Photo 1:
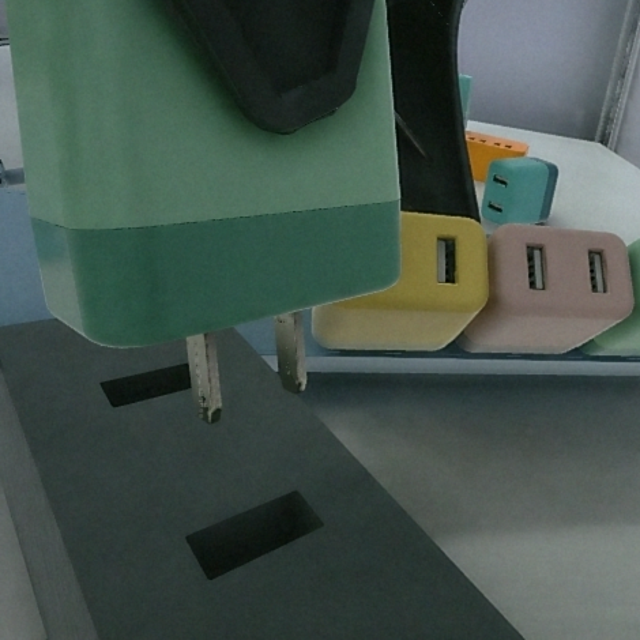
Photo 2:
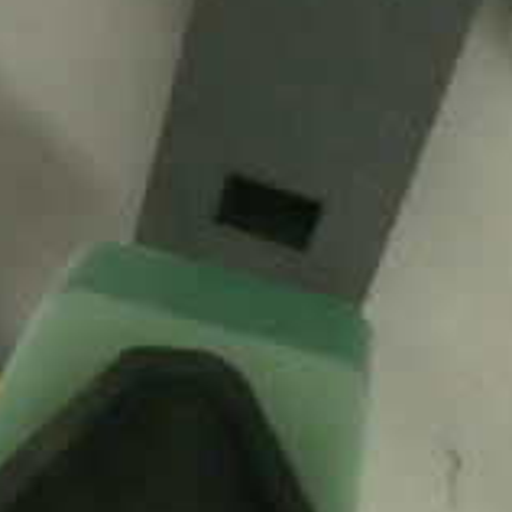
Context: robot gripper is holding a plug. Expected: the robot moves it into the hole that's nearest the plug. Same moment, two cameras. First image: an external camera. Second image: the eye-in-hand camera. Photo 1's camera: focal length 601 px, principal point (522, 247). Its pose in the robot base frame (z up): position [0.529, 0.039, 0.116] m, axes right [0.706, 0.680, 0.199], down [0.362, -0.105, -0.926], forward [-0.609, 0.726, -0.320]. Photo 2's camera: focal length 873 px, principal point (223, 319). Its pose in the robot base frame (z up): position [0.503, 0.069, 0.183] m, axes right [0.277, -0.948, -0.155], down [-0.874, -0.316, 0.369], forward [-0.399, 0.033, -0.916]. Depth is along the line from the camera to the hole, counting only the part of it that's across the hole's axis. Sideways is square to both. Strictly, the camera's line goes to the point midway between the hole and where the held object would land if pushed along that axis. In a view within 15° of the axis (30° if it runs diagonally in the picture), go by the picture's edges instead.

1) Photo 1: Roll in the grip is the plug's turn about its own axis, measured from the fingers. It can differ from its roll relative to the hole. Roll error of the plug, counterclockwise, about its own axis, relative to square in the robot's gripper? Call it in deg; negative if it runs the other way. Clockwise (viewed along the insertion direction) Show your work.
Across its leading end, its midline runs from (203, 422) to (298, 389)
Square in the fingers, that would run from (200, 419) to (301, 391)
So it's rolled about 9° counterclockwise
Final answer: +9
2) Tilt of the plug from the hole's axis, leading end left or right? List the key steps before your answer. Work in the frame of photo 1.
Leading end at (253, 405)
30 mm back along its center line: (234, 202)
If it were straight, that would be at (266, 213)
The difference has a component of 33.7 px left
At about 8.12 px/mm, that's 33.7 / 8.12 = 4.2 mm
Its back end leans asin(4.2 / 30) = 8° that way, so its leading end points right
Final answer: right
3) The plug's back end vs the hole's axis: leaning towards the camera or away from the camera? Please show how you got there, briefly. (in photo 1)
If it were straight, the plug would be seen about 55° from end-on
It's seen about 67° from end-on
Its back end leans 67 - 55 = 12° away from the camera, so its leading end points towards the camera
Final answer: away
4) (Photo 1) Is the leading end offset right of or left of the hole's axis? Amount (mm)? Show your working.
Leading end at (253, 405), hole at (257, 530)
Gap along the axis ≈ 18.0 mm
Pushed straight in, it lands at (247, 501)
Its miss has a component of 12.4 px left
Scale that way ≈ 7.17 px/mm
Offset = 12.4 / 7.17 = 1.7 mm
Final answer: left, 1.7 mm
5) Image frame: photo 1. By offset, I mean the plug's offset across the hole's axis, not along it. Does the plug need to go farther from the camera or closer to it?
Closer to the camera, by 6.3 mm.
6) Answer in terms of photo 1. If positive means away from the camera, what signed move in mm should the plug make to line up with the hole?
-6.3 mm
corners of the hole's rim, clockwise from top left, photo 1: (184, 536), (297, 489), (325, 525), (208, 581)
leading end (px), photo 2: (234, 278)
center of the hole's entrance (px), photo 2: (266, 212)
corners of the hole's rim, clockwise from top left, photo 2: (226, 171), (323, 203), (306, 252), (211, 221)
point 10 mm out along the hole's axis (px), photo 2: (259, 228)
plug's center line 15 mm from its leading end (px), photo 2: (215, 338)
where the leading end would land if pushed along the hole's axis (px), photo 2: (249, 244)
